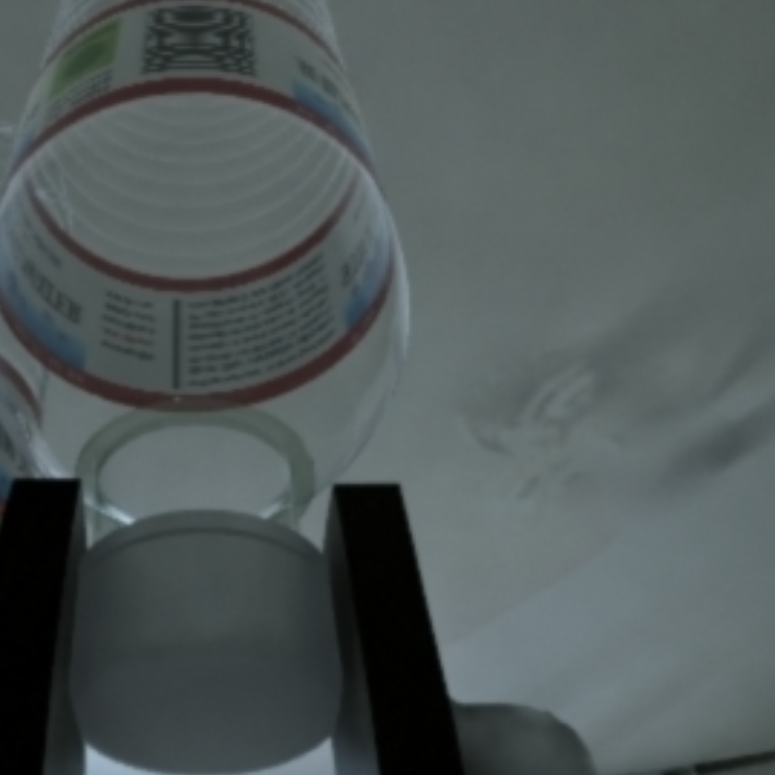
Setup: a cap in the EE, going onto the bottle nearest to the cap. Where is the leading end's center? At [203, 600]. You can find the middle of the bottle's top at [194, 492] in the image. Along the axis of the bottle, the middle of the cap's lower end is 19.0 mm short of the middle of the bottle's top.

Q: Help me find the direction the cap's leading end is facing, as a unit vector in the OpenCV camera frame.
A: [-0.11, -0.65, 0.75]
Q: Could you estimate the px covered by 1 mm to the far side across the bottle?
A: 5.2
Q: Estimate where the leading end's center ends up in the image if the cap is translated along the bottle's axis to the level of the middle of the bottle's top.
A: [197, 464]
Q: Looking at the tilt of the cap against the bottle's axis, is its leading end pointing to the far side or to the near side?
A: Far side
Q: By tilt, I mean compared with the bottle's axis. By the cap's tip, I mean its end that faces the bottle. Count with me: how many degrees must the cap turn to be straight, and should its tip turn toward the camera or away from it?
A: 5 degrees, toward the camera.
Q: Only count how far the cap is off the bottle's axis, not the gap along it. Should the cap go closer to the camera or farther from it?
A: Farther
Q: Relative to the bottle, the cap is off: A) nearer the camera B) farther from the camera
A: A
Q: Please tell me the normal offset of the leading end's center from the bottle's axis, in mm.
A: 5.2 mm
